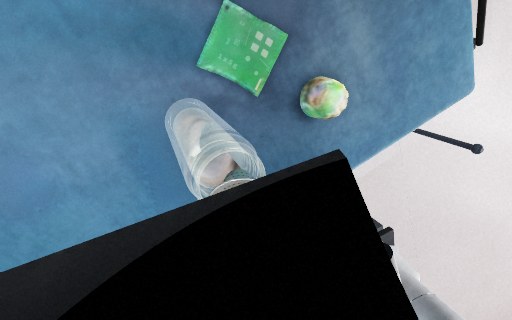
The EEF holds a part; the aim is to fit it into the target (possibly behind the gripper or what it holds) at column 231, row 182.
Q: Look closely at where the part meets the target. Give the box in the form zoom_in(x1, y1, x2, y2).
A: zoom_in(130, 100, 260, 230)
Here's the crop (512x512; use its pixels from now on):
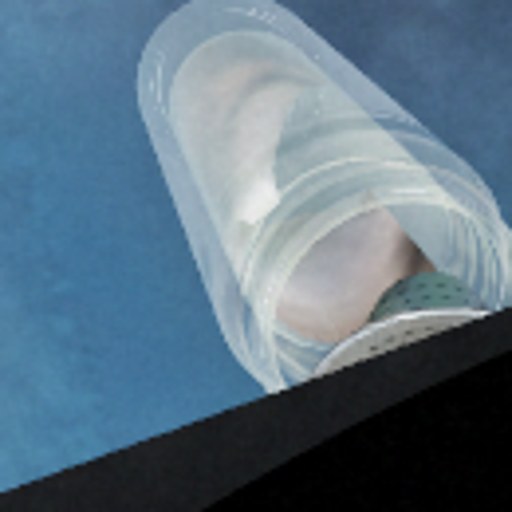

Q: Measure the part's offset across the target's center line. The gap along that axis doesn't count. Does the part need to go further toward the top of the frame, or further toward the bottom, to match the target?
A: Further toward the bottom

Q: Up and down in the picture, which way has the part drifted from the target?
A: Up

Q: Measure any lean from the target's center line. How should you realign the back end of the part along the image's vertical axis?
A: Tilt it up

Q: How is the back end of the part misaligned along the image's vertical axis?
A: Tilted down
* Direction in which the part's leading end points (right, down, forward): [-0.12, -0.58, 0.81]
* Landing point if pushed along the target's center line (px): [418, 302]
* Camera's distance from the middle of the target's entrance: 21.9 cm
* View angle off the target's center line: 30 degrees
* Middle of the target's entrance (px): [401, 325]
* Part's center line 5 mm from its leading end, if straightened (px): [436, 326]
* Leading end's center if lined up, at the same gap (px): [410, 338]

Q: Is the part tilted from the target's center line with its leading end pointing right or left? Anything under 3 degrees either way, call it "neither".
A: Right

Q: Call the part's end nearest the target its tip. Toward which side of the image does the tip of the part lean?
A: Right
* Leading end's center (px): [428, 315]
